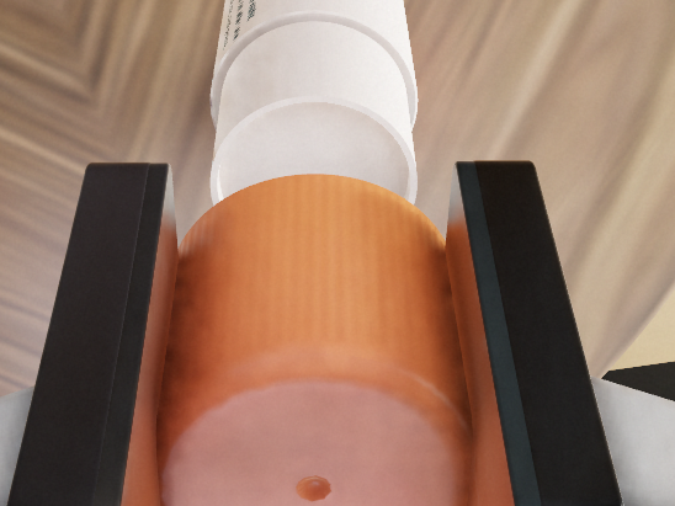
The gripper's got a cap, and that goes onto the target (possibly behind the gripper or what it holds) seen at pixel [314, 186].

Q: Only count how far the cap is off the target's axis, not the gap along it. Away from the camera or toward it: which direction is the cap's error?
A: Toward the camera.

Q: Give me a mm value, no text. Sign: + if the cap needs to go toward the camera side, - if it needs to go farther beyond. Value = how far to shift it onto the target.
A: -3.8
